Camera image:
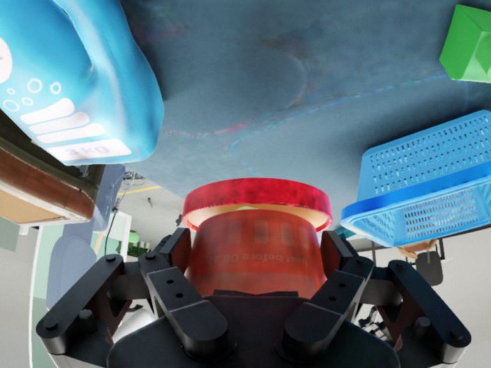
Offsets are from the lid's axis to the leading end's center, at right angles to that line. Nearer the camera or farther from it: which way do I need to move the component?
Farther from it.
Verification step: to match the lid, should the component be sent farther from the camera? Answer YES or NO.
YES
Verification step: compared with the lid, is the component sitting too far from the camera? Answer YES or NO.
NO
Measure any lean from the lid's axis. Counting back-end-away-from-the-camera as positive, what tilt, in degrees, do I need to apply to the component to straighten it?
11 degrees
